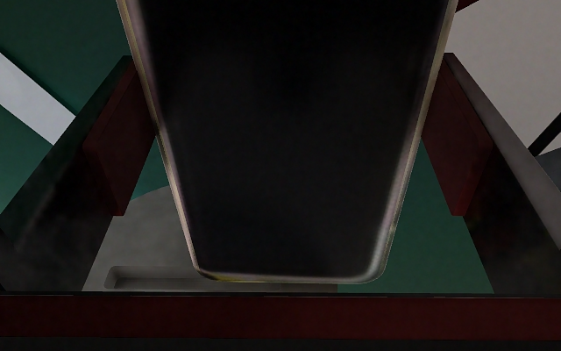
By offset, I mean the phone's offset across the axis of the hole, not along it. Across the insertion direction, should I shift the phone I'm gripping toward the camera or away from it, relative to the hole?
I should shift it away from the camera.
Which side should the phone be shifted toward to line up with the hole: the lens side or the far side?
the far side
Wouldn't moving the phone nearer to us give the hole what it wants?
No
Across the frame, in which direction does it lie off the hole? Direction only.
right
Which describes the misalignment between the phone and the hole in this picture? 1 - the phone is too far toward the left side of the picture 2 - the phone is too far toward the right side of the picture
2
